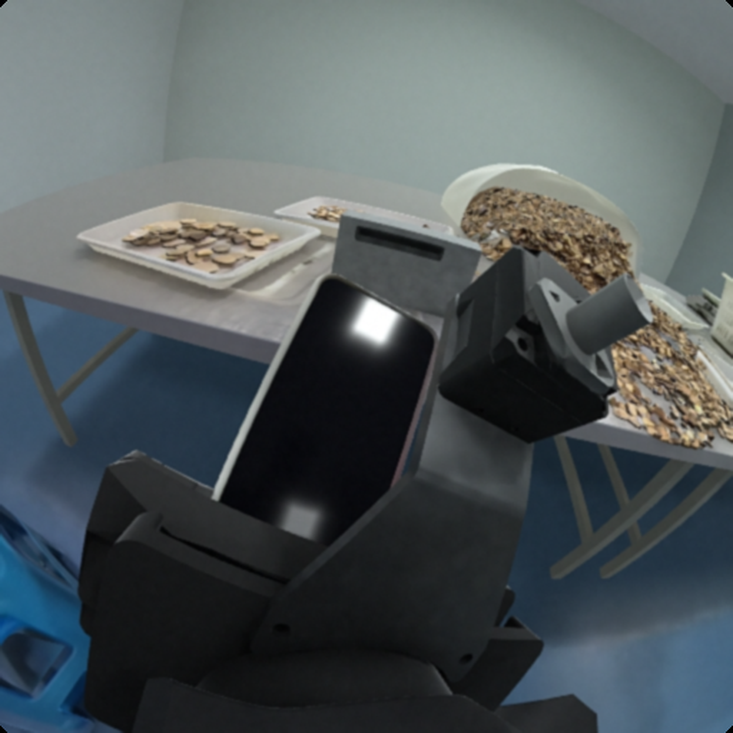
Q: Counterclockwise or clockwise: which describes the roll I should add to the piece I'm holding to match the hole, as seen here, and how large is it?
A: Counterclockwise, 20°.
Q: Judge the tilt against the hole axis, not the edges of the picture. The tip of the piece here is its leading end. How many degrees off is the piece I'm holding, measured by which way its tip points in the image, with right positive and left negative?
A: 3°
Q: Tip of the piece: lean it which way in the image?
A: Left
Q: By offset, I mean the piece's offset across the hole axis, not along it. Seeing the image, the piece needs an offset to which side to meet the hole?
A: The left
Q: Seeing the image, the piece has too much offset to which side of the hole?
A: The right
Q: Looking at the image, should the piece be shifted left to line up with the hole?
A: Yes
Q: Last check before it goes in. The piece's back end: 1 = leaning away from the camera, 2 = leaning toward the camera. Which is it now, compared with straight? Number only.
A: 1
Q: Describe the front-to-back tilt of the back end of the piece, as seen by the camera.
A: Leaning away from the camera
